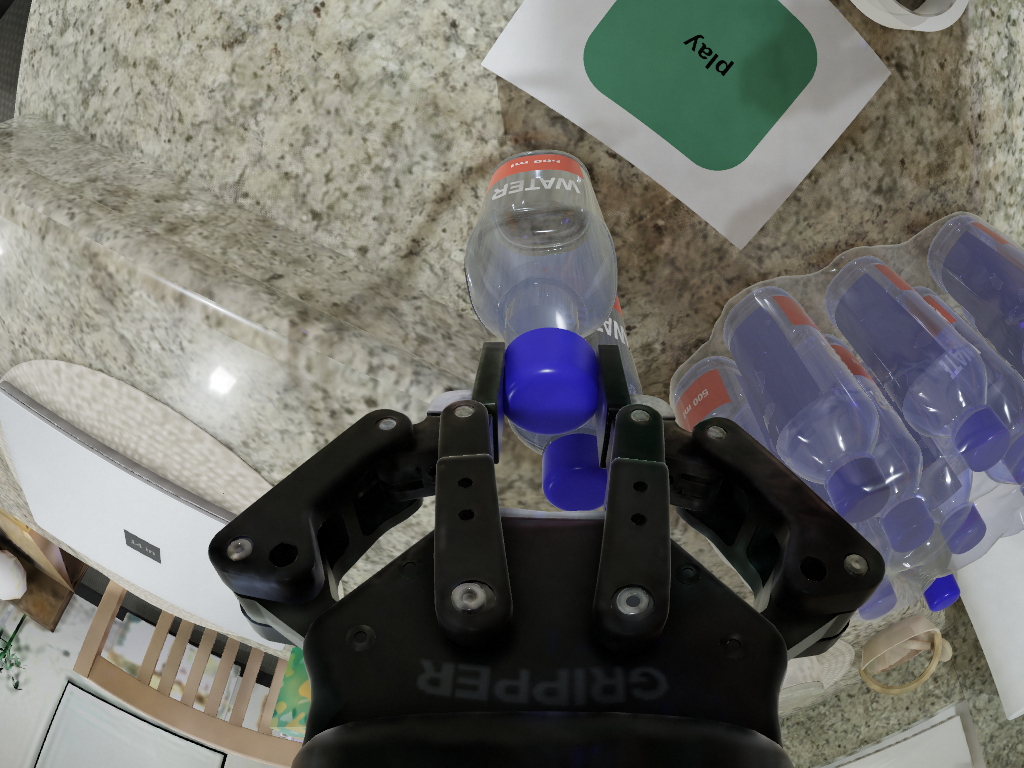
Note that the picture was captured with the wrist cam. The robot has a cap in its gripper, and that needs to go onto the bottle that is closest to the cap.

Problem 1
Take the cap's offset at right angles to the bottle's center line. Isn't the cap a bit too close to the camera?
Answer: No
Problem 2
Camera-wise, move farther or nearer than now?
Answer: Nearer
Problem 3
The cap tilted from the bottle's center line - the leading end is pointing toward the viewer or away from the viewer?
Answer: toward
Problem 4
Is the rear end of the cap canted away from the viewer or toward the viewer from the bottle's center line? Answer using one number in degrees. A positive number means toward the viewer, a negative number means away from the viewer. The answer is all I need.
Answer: -6
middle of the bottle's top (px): (541, 338)
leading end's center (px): (549, 364)
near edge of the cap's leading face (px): (549, 326)
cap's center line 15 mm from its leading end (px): (549, 396)
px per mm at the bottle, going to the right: 3.0
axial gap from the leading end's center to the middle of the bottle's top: 6.5 mm
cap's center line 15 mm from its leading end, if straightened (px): (550, 392)
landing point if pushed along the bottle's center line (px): (549, 353)
